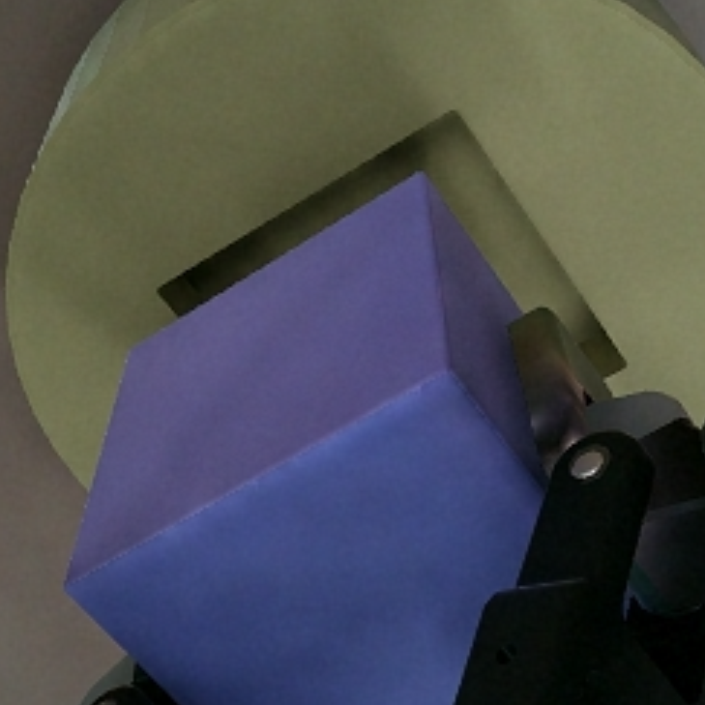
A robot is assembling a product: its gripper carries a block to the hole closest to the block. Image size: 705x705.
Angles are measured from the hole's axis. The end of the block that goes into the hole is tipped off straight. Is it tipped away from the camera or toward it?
away

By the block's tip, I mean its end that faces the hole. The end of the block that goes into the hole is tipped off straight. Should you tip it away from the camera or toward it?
toward

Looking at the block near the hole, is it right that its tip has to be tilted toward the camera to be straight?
Yes

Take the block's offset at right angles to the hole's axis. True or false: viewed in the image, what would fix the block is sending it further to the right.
True

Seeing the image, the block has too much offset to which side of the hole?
The left

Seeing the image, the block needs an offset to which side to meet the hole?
The right

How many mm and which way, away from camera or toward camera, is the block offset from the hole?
2.7 mm toward the camera.

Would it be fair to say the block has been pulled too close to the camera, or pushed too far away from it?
pulled
